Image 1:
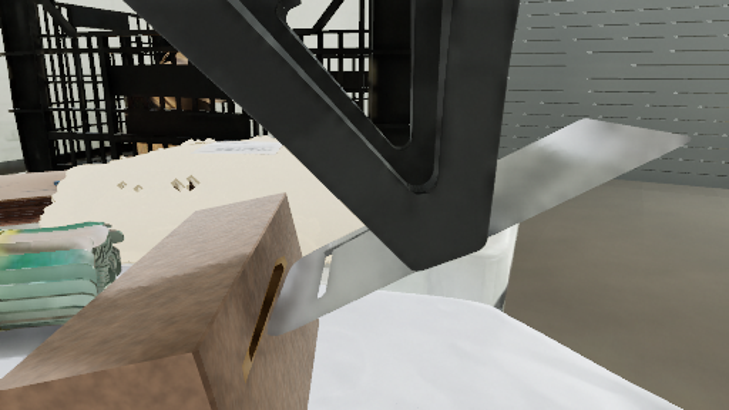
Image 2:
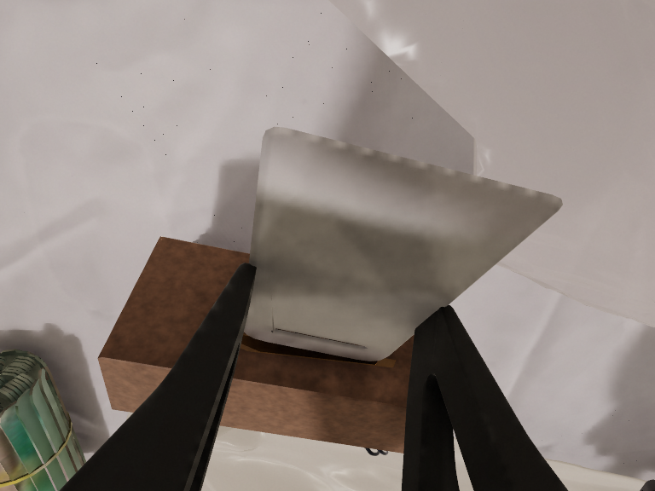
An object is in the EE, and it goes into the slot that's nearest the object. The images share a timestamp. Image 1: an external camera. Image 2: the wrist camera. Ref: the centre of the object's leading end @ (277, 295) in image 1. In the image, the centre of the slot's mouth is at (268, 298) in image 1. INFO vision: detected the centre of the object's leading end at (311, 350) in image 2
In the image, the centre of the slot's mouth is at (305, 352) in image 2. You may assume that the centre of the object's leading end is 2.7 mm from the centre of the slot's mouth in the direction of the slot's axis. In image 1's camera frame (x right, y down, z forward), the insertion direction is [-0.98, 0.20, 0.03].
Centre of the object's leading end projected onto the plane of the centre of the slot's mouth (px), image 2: (309, 355)
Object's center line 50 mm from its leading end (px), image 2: (354, 281)
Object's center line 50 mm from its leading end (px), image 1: (473, 201)

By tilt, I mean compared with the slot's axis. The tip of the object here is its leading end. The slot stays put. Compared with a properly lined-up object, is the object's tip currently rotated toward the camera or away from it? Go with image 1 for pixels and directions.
The tip is rotated 7° away from the camera.

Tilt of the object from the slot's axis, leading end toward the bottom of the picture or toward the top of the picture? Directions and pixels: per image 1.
Down

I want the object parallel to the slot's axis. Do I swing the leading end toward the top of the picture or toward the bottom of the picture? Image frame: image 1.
Up

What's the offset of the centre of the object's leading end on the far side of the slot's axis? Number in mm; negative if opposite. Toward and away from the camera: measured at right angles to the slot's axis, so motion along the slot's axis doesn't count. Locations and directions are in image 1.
-1.5

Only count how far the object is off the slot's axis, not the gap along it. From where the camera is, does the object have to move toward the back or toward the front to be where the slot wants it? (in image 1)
back
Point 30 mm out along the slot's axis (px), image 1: (392, 273)
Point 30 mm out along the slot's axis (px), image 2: (326, 291)
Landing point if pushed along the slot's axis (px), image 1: (266, 298)

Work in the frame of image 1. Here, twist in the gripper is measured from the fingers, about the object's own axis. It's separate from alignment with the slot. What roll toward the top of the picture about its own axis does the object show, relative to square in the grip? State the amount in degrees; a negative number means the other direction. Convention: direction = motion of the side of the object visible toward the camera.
1

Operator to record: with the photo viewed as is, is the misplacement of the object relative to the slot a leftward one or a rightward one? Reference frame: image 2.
Rightward

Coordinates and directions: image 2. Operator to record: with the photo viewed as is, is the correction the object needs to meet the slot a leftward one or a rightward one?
Leftward

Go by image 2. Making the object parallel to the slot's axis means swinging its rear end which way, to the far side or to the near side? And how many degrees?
Far side, 15°

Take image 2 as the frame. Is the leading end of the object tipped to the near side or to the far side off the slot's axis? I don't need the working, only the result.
Far side
